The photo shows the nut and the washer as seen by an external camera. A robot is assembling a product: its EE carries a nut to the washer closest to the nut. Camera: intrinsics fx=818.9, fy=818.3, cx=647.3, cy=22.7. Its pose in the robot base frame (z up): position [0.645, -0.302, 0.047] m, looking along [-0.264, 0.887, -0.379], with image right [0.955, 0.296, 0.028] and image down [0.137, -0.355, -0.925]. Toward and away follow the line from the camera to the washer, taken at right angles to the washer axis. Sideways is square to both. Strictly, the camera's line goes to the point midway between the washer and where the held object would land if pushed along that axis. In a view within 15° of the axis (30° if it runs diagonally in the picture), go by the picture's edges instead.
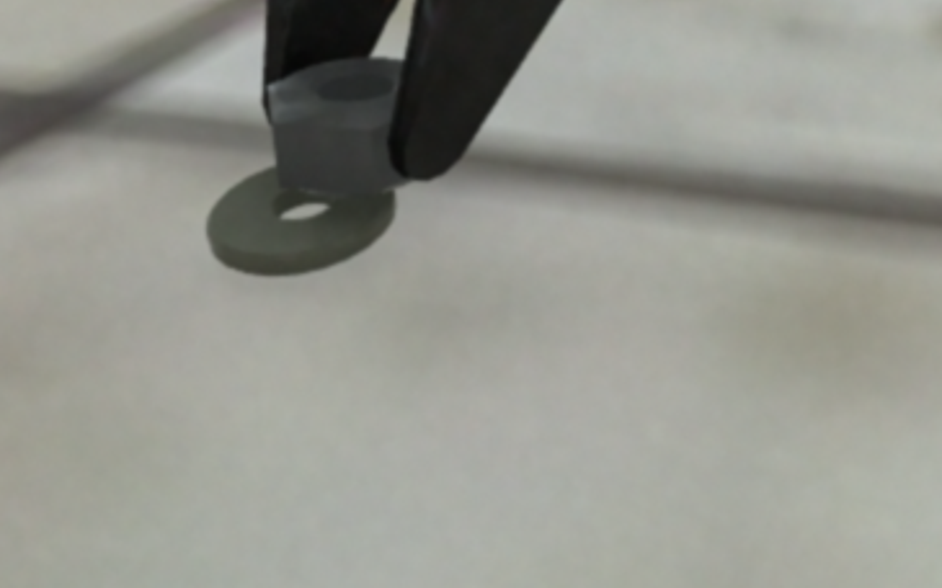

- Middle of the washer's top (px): [303, 201]
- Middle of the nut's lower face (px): [362, 160]
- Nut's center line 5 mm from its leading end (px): [358, 112]
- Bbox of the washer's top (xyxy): [205, 155, 393, 257]
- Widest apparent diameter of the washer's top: 193 px
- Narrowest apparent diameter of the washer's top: 94 px
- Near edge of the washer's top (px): [307, 253]
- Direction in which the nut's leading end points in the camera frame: [-0.04, 0.95, 0.31]
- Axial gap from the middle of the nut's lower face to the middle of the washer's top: 0.001 m
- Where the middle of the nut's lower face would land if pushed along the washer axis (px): [363, 172]
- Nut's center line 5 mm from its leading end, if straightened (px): [357, 114]
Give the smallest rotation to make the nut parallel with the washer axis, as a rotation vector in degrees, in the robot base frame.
[4, 1, 0]
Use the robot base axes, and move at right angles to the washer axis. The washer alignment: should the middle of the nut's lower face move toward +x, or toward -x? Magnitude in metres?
0.002 m -x
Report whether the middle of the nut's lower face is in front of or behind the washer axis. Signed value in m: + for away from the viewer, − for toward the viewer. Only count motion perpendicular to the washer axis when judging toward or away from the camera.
0.003
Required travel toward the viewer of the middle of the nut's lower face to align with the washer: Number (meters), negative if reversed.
0.003
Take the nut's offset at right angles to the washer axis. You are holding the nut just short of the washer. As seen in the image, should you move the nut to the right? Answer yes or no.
No
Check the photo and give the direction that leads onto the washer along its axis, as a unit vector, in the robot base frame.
[0.00, 0.00, -1.00]
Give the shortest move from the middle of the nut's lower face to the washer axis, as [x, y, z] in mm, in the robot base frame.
[-2.3, -5.9, 0.0]
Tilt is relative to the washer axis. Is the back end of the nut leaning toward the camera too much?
No
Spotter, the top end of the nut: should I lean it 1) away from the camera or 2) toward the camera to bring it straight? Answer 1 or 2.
2
